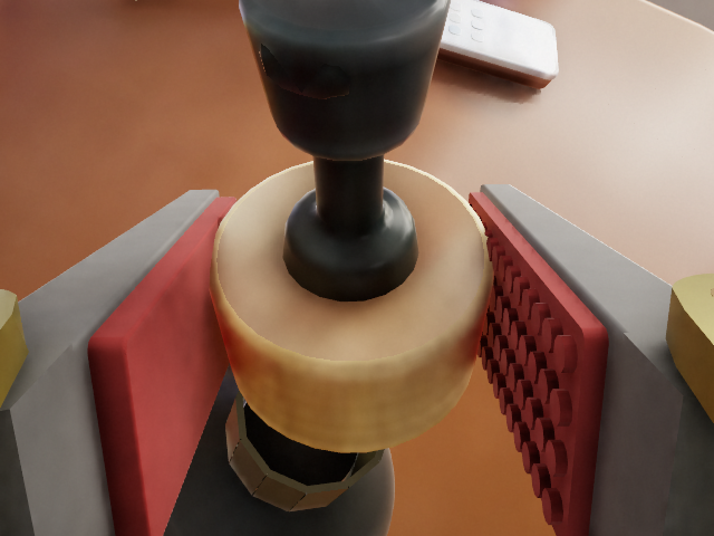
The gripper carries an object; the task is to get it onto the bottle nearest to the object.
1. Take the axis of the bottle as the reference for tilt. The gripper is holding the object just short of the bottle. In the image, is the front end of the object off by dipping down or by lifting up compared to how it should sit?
down

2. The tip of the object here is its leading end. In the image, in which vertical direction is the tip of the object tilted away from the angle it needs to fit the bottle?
Down

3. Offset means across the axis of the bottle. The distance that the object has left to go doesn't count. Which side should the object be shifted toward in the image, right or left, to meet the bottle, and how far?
Right, 1.8 mm

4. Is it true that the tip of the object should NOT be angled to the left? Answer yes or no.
no

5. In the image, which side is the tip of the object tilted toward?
Right

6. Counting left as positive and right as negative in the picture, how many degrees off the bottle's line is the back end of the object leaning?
15.9°
